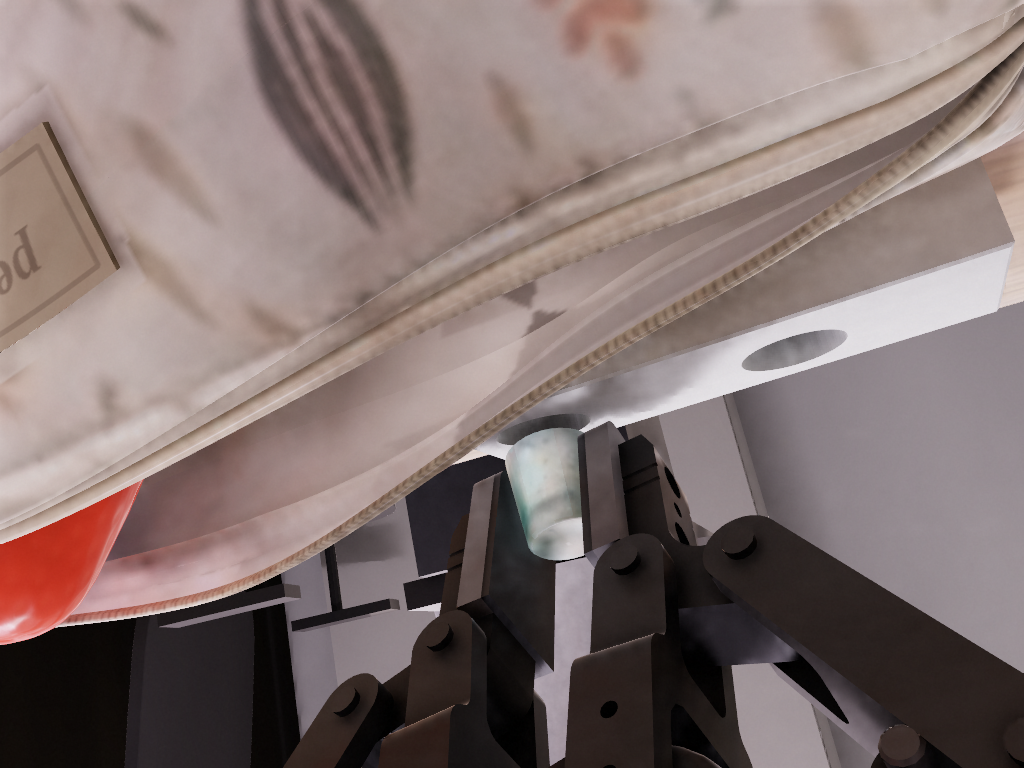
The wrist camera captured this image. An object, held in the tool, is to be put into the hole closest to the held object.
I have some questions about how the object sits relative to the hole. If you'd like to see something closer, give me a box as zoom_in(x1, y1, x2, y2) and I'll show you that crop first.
zoom_in(460, 350, 710, 600)
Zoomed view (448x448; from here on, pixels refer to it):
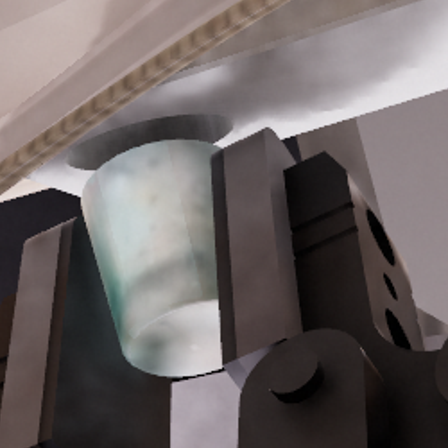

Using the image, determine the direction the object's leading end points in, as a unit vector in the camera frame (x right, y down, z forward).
[-0.17, -0.76, 0.62]

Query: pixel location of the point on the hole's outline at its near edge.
(144, 120)

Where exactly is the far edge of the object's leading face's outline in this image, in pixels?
(170, 231)

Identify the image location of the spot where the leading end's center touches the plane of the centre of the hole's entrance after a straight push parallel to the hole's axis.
(150, 143)

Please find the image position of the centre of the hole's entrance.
(149, 143)

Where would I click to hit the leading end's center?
(160, 188)

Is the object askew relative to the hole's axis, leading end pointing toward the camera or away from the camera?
away

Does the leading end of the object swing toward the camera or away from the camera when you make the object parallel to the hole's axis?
toward

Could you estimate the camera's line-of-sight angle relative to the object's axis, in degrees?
56 degrees

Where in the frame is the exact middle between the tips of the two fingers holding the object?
(191, 277)
